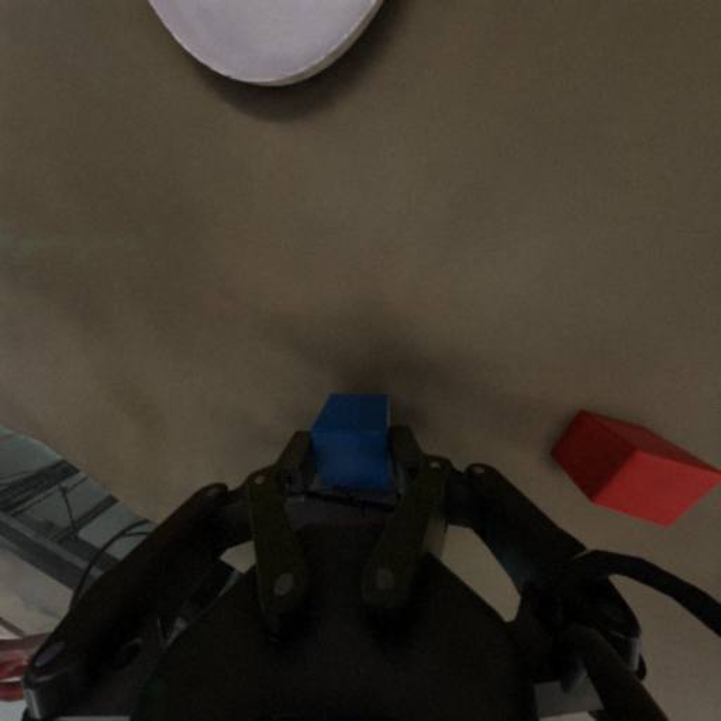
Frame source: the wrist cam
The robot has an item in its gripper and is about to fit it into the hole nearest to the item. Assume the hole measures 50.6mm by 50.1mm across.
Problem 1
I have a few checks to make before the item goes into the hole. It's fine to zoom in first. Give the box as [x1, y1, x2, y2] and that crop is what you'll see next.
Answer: [250, 370, 430, 550]
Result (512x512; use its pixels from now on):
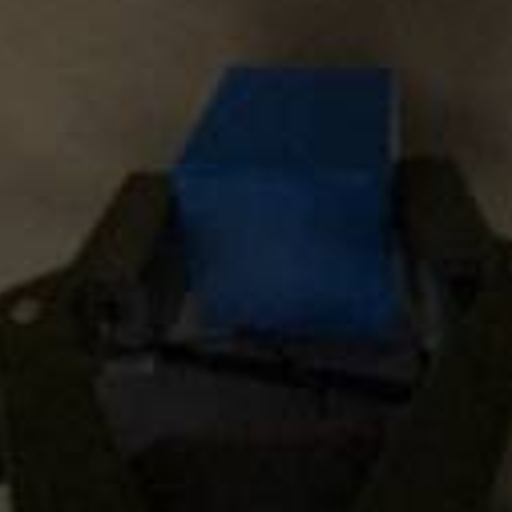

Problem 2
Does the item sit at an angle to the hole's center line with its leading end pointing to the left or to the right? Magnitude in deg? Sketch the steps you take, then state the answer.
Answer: Leading end at (309, 260)
30 mm back along its center line: (301, 173)
If it were straight, that would be at (303, 170)
The difference has a component of 2.9 px to the left
At about 3.78 px/mm, that's 2.9 / 3.78 = 0.8 mm
Its rear end leans asin(0.8 / 30) = 2° that way, so its leading end points to the right
Final answer: right, 2°

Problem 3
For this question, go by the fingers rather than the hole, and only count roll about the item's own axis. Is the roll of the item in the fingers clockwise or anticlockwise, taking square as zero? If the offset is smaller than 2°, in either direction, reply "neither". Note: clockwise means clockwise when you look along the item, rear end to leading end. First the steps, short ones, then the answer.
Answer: Across its leading end, its midline runs from (225, 254) to (397, 266)
Square in the fingers, that would run from (222, 266) to (396, 253)
So it's rolled about 10° clockwise
Final answer: clockwise

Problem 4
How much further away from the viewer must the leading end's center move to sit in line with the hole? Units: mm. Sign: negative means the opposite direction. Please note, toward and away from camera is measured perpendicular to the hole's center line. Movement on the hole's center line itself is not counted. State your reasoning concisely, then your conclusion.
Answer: Leading end at (309, 260), hole at (311, 264)
Gap along the axis ≈ 3.4 mm
Pushed straight in, it lands at (310, 270)
Its miss has a component of 5.5 px toward the viewer
Scale that way ≈ 2.7 px/mm
Offset = 5.5 / 2.7 = 2.0 mm
Final answer: 2.0

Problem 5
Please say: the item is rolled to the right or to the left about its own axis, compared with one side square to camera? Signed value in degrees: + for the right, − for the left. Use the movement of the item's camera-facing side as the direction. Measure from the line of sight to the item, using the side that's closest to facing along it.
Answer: -14
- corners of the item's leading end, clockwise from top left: (247, 196), (399, 204), (394, 346), (198, 329)
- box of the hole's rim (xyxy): [195, 198, 406, 355]
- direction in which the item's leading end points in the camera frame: [0.07, 0.94, 0.34]
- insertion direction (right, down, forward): [0.05, 0.95, 0.31]
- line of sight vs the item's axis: 45°
